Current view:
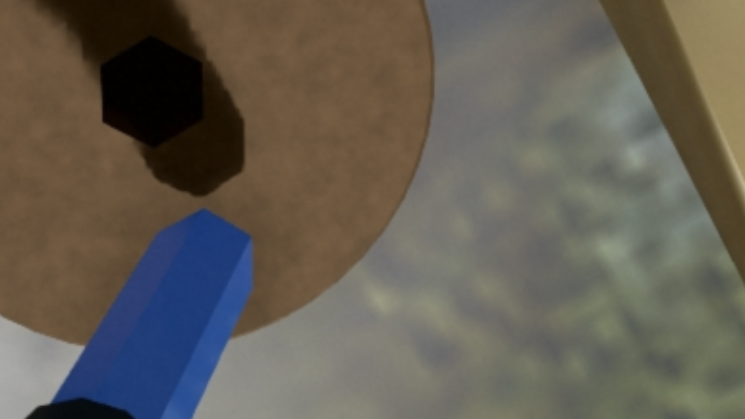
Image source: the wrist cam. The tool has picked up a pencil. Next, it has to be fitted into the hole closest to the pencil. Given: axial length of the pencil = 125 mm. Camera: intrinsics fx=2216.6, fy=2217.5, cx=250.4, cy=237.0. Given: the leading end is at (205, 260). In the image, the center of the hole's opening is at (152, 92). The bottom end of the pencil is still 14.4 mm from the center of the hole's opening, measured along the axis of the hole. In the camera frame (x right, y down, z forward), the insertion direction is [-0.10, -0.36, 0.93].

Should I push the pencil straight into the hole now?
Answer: No. Tilt the pencil's tail end 14° right and 5° away from the camera, pivoting on its leading end. Shift the pencil 2 mm left and 11 mm towards the camera. Then guide it straight in.
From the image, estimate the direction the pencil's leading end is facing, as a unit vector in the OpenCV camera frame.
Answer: [0.16, -0.32, 0.94]
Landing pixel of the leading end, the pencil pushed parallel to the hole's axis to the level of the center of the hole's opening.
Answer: (192, 201)
